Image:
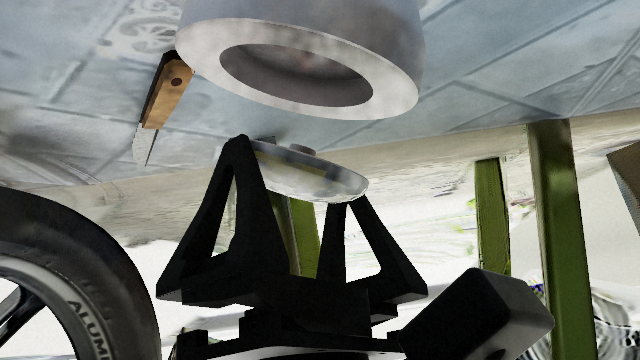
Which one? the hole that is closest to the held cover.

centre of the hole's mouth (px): (296, 79)
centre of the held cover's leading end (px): (303, 147)
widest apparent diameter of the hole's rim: 158 px
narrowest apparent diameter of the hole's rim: 52 px
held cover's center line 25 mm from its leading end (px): (289, 193)
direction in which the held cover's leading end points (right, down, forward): [0.29, -0.95, 0.08]
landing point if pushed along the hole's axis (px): (315, 93)
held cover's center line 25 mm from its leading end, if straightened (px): (293, 193)
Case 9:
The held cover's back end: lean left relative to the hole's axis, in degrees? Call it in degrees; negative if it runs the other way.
4
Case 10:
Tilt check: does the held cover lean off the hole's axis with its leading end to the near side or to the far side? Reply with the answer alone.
near side
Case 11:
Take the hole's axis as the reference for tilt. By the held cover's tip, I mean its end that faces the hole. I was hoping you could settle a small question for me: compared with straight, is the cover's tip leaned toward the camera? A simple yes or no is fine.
Yes
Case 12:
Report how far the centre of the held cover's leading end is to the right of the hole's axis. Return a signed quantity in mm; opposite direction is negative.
11.4
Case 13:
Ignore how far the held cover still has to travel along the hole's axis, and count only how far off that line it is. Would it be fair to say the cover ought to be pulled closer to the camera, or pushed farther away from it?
pulled
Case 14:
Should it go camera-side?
Yes.
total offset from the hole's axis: 19.4 mm
